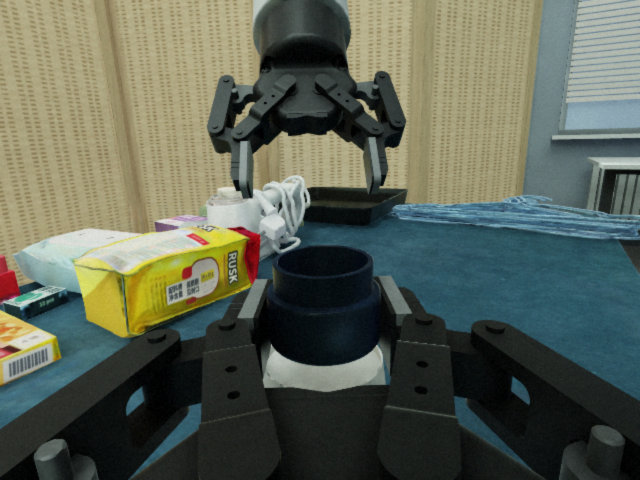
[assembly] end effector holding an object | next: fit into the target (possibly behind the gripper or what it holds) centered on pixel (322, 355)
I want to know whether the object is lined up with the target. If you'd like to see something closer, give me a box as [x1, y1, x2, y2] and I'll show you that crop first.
[130, 140, 470, 480]
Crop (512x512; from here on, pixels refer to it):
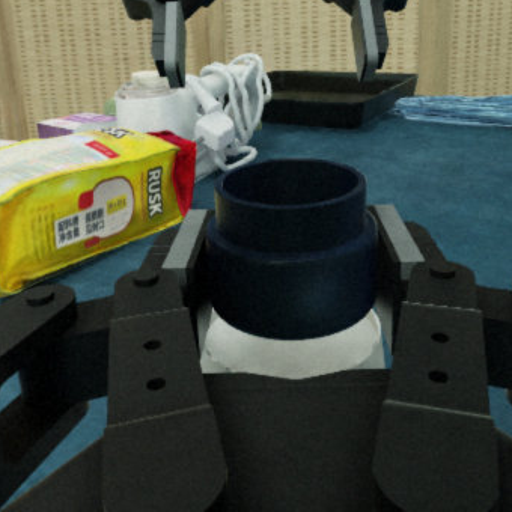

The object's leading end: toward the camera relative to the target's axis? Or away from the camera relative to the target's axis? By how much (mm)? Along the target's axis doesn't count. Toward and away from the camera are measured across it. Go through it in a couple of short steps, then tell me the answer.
Bottom at x=293, y=295, target at x=290, y=324
Gap along the axis ≈ 21.5 mm
Pushed straight in, it lands at x=295, y=369
Its miss has a component of 44.4 px toward the camera
Scale that way ≈ 2.1 px/mm
Offset = 44.4 / 2.1 = 21.1 mm
Final answer: 21.1 mm toward

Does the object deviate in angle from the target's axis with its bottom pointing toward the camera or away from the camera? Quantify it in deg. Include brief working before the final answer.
If it were straight, the object would be seen about 61° from end-on
It's seen about 60° from end-on
Its top leans 61 - 60 = 1° toward the camera, so its bottom points away from the camera
Final answer: 1° away
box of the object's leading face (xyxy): [211, 258, 375, 344]
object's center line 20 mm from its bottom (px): x=291, y=222
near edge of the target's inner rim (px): x=291, y=381
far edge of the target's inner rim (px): x=289, y=282
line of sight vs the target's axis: 58°
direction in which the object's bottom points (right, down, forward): [0.03, 0.96, 0.28]
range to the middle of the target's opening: 18.0 cm
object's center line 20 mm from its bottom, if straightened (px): x=291, y=221
